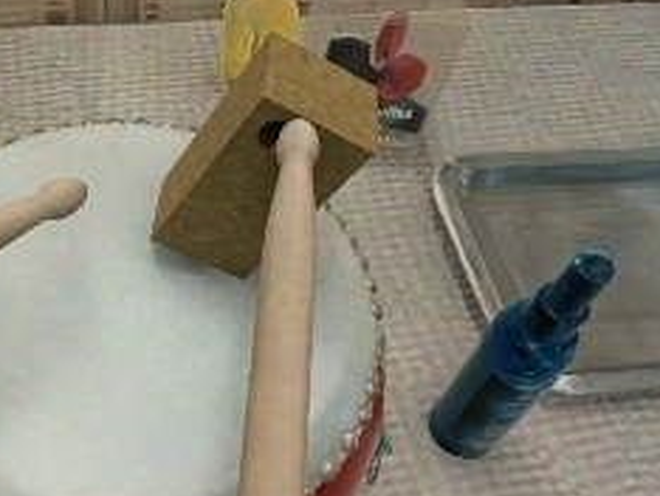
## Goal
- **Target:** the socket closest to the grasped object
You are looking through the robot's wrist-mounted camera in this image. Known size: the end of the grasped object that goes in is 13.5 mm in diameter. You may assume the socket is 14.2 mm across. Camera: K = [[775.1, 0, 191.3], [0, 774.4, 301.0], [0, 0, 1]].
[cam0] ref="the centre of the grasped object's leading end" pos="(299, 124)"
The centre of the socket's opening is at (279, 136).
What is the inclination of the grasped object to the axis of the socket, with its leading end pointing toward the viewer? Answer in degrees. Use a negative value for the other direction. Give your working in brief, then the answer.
If it were straight, the grasped object would be seen about 42° from end-on
It's seen about 42° from end-on
Its tail end leans 42 - 42 = 0°
So: 0
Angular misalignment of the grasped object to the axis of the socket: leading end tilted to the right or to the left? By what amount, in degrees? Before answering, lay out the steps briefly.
Leading end at (299, 124)
50 mm back along its center line: (290, 243)
If it were straight, that would be at (289, 242)
The difference has a component of 1.2 px to the right
At about 3.49 px/mm, that's 1.2 / 3.49 = 0.3 mm
Its tail end leans asin(0.3 / 50) = 0° that way
So: 0°
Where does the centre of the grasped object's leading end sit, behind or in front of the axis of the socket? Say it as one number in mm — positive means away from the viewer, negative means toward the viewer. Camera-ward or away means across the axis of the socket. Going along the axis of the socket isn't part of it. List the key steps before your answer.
Leading end at (299, 124), socket at (279, 136)
Gap along the axis ≈ 0.7 mm
Pushed straight in, it lands at (299, 123)
Its miss has a component of 15.2 px toward the viewer
Scale that way ≈ 2.31 px/mm
Offset = 15.2 / 2.31 = 6.6 mm
So: -6.6
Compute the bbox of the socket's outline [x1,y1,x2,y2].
[257, 120, 300, 152]
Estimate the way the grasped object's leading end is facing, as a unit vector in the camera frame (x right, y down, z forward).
[0.13, -0.81, 0.57]
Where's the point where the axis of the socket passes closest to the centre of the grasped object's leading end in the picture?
(278, 138)
